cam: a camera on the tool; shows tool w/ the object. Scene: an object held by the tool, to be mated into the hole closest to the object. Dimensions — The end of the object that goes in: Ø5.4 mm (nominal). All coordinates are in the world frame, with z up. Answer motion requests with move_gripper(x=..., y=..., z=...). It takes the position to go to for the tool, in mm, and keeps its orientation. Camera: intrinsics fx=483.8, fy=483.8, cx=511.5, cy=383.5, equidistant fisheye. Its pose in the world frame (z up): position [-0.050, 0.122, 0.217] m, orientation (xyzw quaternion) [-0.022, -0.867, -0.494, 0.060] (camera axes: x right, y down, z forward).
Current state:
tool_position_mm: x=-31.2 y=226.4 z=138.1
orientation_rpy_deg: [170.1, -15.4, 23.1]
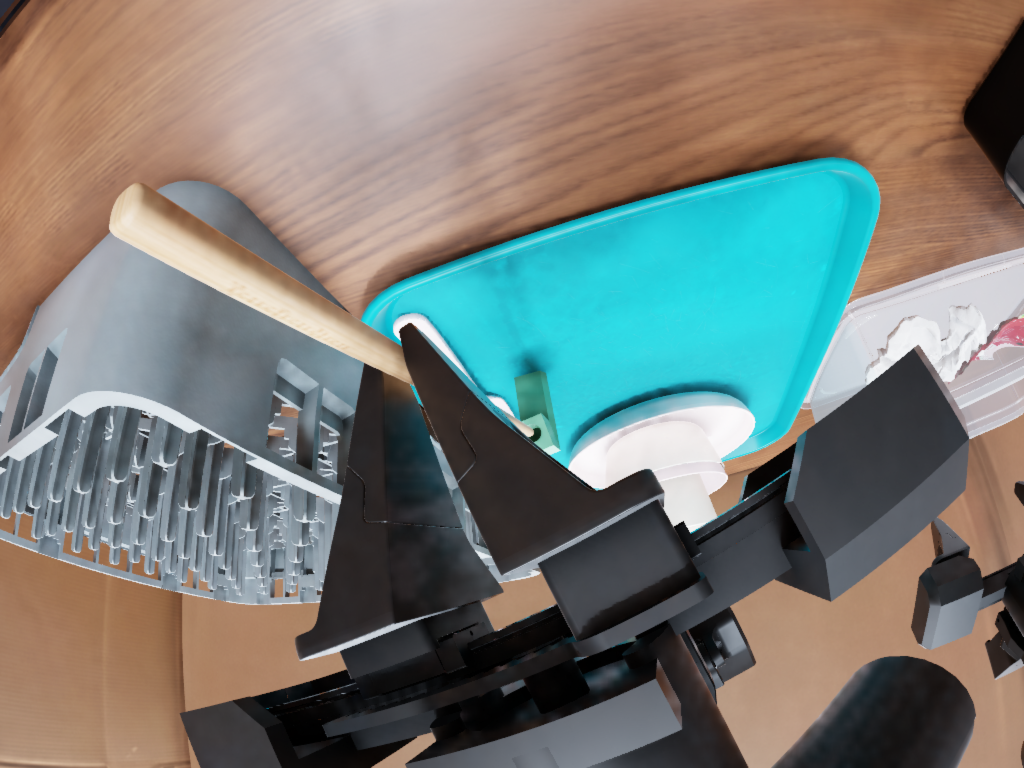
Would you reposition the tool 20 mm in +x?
move_gripper(x=-11.2, y=226.4, z=138.1)

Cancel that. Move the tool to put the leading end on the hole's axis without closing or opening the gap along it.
move_gripper(x=-30.2, y=226.3, z=136.5)

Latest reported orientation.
[170.1, -15.4, 23.1]
